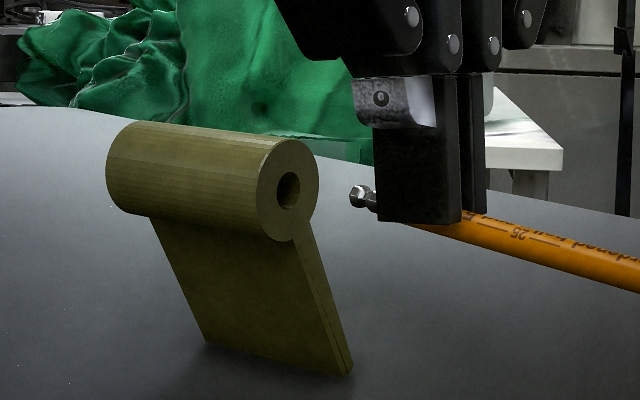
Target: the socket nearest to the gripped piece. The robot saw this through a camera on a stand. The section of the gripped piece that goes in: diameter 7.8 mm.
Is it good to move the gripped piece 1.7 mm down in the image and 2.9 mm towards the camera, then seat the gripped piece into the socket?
No. That move goes the wrong way. Swing the gripped piece's rear end 6° up in the image, pivoting on its leading end. Shift the gripped piece 1.7 mm down in the image and 2.9 mm away from the camera. Then push it straight in.

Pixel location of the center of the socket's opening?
(288, 190)

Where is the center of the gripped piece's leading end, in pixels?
(353, 194)

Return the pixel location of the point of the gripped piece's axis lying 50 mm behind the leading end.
(522, 242)

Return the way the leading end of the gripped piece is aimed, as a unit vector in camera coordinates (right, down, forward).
[-0.79, -0.23, 0.57]

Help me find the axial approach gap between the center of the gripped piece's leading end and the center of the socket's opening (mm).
23.9 mm

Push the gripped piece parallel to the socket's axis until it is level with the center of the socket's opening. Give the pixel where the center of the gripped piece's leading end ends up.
(283, 183)

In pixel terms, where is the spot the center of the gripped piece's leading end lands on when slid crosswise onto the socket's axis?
(358, 201)
